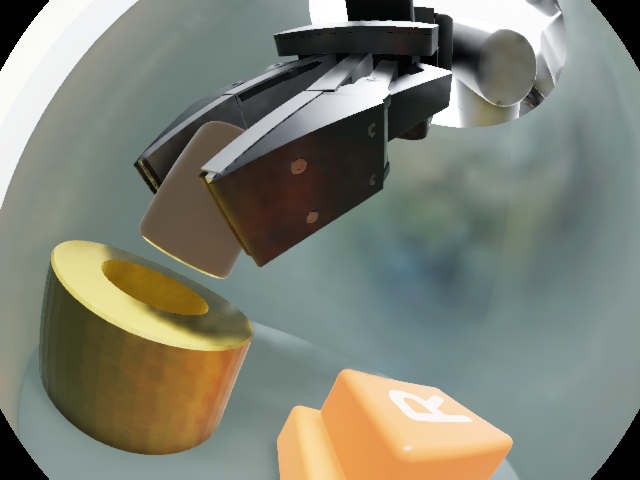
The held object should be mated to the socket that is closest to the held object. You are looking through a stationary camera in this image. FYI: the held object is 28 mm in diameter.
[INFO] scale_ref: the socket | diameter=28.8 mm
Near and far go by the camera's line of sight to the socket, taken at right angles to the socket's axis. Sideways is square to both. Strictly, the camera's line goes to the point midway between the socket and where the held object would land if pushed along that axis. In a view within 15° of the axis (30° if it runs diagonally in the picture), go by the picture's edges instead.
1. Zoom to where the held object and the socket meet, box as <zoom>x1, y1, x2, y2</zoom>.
<zoom>0, 130, 240, 370</zoom>
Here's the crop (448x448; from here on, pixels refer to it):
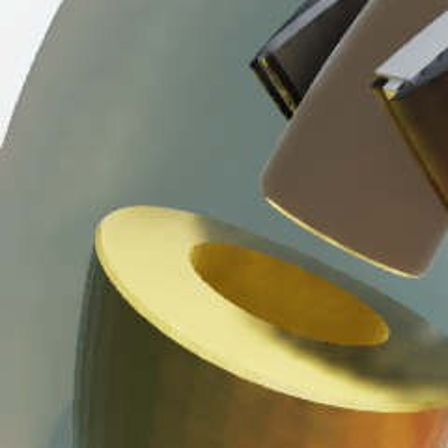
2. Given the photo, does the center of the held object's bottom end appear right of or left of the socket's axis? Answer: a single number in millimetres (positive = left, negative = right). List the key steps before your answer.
Leading end at (338, 236), socket at (290, 290)
Gap along the axis ≈ 8.2 mm
Pushed straight in, it lands at (318, 289)
Its miss has a component of 26.6 px right
Scale that way ≈ 7.1 px/mm
Offset = 26.6 / 7.1 = 3.7 mm
So: -3.7
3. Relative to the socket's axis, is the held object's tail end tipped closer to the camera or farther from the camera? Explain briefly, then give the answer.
If it were straight, the held object would be seen about 82° from end-on
It's seen about 85° from end-on
Its tail end leans 85 - 82 = 3° farther from the camera, so its leading end points closer to the camera
So: farther
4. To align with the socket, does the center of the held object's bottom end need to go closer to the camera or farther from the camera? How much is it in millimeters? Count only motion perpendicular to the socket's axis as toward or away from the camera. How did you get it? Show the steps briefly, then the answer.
Leading end at (338, 236), socket at (290, 290)
Gap along the axis ≈ 8.2 mm
Pushed straight in, it lands at (318, 289)
Its miss has a component of 12.3 px farther from the camera
Scale that way ≈ 1.91 px/mm
Offset = 12.3 / 1.91 = 6.4 mm
So: 6.4 mm closer
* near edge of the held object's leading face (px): (337, 248)
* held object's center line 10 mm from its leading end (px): (370, 174)
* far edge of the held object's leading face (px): (338, 228)
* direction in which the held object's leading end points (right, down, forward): [-0.42, 0.88, -0.22]
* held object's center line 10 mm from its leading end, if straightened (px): (366, 171)
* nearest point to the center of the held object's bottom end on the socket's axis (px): (311, 232)
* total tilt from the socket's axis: 5 degrees
